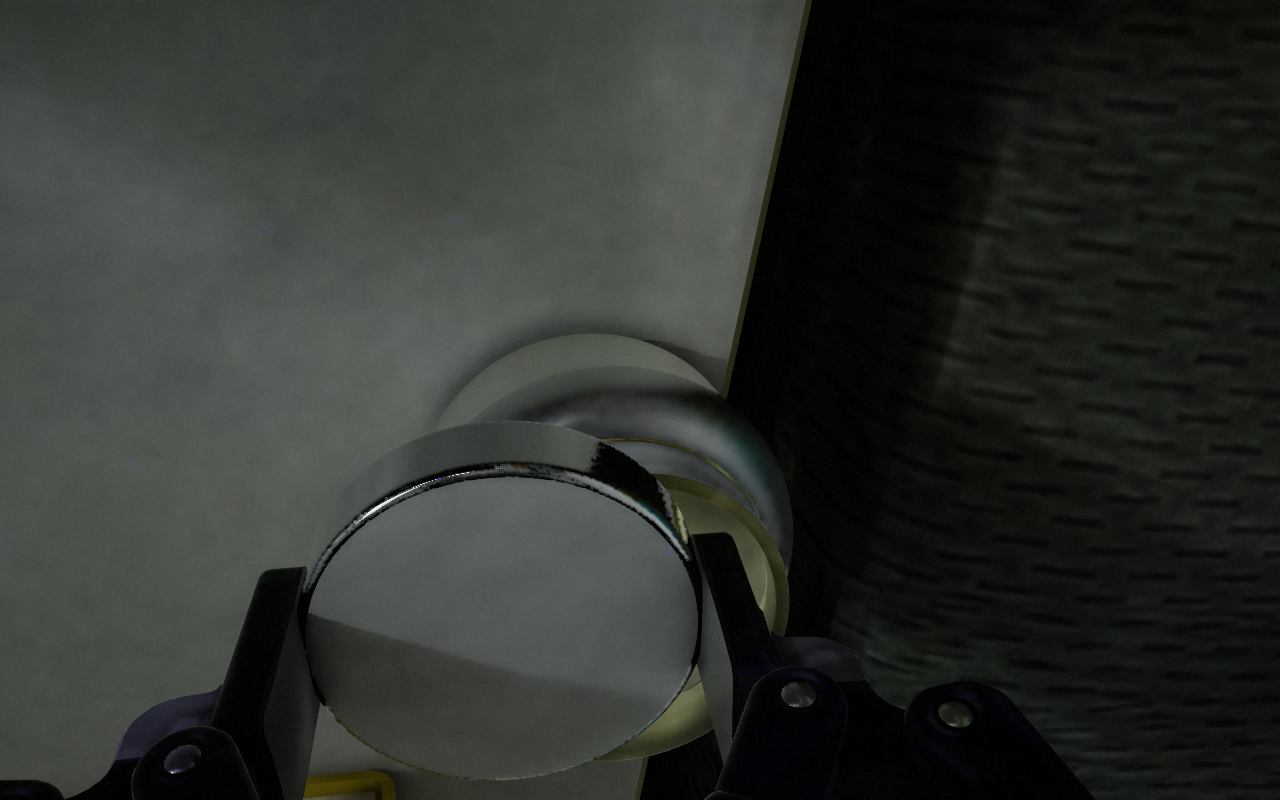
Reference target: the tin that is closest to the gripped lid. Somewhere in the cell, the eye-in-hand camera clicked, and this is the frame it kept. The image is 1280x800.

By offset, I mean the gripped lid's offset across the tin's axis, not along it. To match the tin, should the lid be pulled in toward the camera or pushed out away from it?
Pushed out
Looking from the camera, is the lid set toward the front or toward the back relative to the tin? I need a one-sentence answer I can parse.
It is set toward the front.
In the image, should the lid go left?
No
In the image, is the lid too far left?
Yes
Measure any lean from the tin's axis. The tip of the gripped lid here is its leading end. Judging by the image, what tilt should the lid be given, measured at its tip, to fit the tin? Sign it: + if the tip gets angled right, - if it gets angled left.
-4.8°
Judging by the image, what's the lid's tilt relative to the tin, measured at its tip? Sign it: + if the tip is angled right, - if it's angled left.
4.8°
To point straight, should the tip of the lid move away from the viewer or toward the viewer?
away
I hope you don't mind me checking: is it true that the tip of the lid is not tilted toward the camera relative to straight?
No
